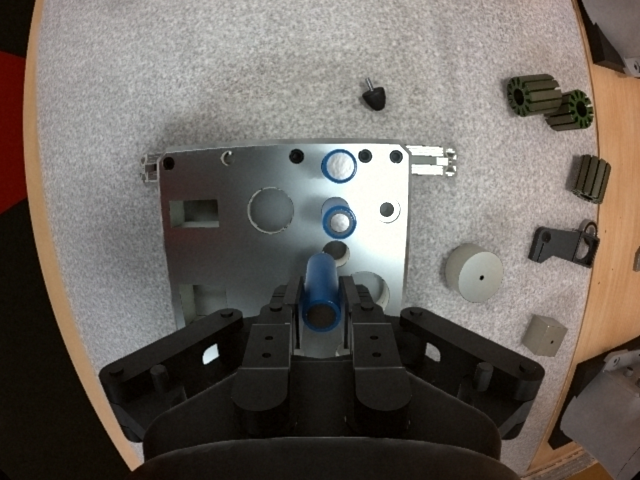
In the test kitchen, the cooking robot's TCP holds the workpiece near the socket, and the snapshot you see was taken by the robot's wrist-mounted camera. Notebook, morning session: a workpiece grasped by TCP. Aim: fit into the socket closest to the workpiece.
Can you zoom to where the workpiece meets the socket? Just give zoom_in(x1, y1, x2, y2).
zoom_in(260, 230, 360, 330)
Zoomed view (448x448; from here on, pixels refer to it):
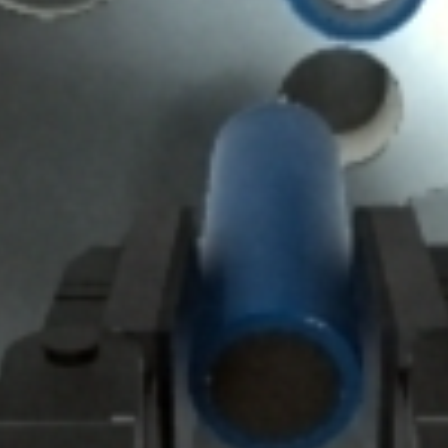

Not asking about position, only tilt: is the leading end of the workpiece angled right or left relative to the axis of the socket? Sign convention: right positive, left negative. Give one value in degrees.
1

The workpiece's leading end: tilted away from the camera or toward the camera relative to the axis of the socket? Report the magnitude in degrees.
toward, 4°

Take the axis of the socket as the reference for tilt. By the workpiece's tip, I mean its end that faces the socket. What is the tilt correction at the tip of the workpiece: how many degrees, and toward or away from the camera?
4° away from the camera

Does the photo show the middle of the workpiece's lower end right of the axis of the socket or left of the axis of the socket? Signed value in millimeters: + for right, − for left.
-10.1

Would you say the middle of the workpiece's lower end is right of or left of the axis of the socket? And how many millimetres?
left, 10.1 mm

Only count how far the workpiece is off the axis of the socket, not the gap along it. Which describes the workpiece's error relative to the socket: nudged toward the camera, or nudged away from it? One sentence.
It's nudged away from the camera.

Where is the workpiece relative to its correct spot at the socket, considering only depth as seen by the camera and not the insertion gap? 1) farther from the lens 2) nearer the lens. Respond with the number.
1

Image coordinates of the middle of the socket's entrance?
(339, 107)

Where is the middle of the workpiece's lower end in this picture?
(276, 159)

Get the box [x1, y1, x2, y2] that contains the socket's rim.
[280, 49, 399, 164]

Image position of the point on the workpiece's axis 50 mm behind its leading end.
(275, 325)

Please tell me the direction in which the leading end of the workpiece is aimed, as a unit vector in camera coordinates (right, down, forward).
[0.01, -0.29, 0.96]

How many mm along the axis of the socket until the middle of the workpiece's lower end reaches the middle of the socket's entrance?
Can't tell exactly from this far: about 2 to 24 mm. A closer look would settle it.

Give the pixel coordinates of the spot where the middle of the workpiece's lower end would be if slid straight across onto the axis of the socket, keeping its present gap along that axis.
(345, 136)

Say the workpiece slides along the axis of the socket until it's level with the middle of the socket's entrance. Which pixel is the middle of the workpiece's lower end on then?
(275, 128)
